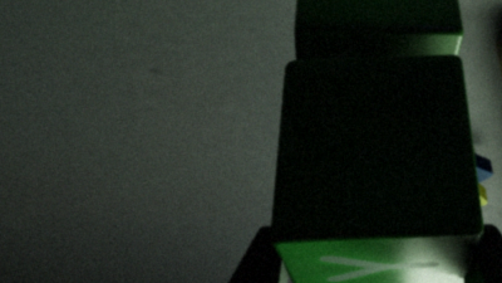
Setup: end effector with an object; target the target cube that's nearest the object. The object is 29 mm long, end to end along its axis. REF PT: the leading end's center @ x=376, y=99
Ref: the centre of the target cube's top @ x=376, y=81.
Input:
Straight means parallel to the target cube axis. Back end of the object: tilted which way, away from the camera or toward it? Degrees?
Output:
Away from the camera, 4°
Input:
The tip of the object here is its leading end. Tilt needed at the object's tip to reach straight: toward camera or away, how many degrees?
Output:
Away, 4°
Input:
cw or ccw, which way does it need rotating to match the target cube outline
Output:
cw
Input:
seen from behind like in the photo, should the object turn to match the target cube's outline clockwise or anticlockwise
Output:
clockwise
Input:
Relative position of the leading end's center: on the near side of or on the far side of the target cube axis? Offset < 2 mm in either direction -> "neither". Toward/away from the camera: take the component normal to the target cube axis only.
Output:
neither
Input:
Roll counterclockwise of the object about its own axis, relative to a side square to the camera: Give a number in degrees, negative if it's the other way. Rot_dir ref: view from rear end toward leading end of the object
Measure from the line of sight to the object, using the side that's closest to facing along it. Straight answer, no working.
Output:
1
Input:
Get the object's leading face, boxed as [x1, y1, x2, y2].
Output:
[283, 51, 462, 139]
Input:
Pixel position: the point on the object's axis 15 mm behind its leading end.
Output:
x=378, y=178
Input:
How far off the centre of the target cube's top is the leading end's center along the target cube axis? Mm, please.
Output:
4 mm
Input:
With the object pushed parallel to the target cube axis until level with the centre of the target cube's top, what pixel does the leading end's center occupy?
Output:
x=375, y=82
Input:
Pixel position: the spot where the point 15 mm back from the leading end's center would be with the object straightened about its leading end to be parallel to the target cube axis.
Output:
x=378, y=175
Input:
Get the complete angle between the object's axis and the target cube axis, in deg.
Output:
4
